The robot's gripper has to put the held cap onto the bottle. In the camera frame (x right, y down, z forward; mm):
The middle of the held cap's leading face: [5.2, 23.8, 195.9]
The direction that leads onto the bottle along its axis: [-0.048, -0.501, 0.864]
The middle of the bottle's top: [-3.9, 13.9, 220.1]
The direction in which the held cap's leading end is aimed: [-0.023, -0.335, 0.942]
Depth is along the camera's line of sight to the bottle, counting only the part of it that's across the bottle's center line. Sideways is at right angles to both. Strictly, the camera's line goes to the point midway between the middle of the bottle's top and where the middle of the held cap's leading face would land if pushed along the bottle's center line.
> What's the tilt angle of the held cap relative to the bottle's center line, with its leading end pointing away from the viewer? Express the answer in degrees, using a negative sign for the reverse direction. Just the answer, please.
11
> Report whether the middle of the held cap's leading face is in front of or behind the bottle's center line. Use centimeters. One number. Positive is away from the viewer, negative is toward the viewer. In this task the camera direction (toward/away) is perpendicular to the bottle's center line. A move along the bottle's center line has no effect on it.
-0.3
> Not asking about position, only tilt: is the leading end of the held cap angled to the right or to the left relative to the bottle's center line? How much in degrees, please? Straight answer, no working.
1° right
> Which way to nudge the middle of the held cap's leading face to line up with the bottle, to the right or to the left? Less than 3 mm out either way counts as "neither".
Left
